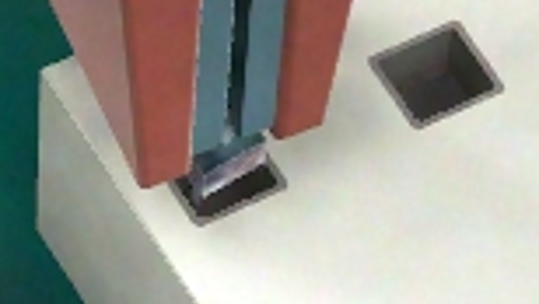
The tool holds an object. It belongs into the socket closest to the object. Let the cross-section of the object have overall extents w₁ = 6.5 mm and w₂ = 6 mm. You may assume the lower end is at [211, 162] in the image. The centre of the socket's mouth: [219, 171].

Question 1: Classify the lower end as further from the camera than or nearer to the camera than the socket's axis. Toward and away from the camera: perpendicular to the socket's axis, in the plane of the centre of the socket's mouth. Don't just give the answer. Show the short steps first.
Lower end at [211, 162], socket at [219, 171]
Gap along the axis ≈ 3.3 mm
Pushed straight in, it lands at [210, 185]
Its miss has a component of 15.0 px nearer to the camera
Scale that way ≈ 10.24 px/mm
Offset = 15.0 / 10.24 = 1.5 mm
Final answer: nearer
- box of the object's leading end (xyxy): [159, 120, 263, 205]
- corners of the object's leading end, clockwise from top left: [159, 158], [226, 120], [263, 167], [197, 205]
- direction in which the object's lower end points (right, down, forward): [0.00, 0.51, 0.86]
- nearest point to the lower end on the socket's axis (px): [220, 148]
